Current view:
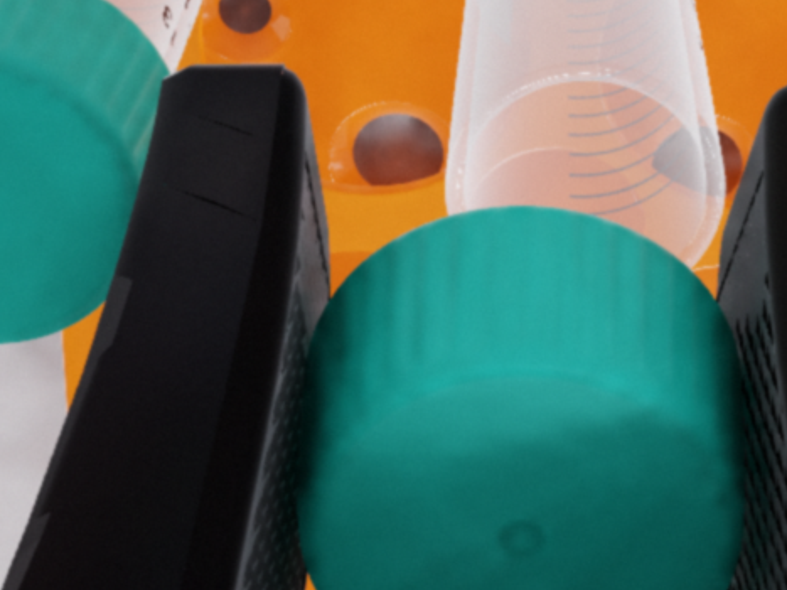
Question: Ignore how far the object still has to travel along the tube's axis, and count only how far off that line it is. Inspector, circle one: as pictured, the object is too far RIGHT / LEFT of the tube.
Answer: Left
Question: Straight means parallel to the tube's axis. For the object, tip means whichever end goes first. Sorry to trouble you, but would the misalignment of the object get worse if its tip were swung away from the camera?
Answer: No
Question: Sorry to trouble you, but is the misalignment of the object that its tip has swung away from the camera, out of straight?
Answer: No
